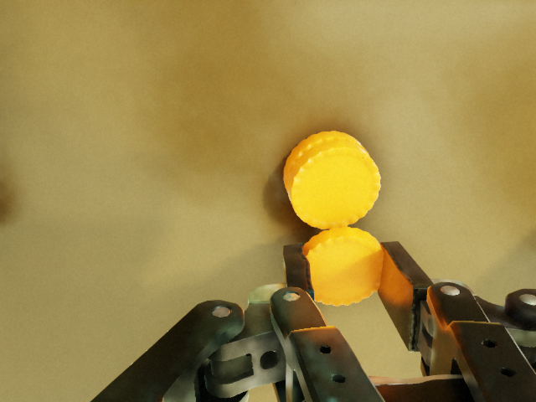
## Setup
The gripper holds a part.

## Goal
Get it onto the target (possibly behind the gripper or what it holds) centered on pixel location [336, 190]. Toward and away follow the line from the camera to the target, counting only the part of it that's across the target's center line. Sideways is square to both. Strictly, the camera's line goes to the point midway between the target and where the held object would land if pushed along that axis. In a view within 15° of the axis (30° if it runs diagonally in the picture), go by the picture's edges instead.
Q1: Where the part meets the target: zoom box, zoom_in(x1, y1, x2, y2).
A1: zoom_in(210, 112, 500, 402)
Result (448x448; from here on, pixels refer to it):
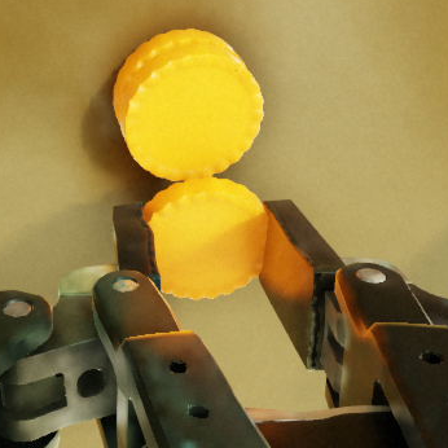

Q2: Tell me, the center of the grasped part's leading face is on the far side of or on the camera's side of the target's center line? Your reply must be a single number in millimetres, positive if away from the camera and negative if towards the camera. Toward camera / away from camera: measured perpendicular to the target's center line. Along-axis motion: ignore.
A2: 26.3

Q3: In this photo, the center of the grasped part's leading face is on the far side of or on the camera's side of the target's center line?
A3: far side

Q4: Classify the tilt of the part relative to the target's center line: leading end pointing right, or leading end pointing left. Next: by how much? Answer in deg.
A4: 7 deg right

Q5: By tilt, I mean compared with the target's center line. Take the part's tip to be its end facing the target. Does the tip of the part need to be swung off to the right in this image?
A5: No.

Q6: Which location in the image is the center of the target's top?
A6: (195, 121)

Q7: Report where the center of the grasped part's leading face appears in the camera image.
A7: (200, 231)

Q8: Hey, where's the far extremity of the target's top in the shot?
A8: (222, 173)

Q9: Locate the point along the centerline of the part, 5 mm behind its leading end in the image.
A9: (203, 244)

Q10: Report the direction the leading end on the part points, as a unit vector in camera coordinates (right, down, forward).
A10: [-0.03, -0.51, 0.86]

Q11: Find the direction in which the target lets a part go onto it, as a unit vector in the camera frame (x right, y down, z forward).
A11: [-0.16, -0.48, 0.86]

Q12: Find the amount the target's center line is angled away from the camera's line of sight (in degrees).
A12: 33

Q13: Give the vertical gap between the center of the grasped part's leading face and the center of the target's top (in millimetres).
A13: 2.7

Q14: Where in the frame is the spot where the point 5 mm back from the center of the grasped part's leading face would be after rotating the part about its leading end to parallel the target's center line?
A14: (206, 243)
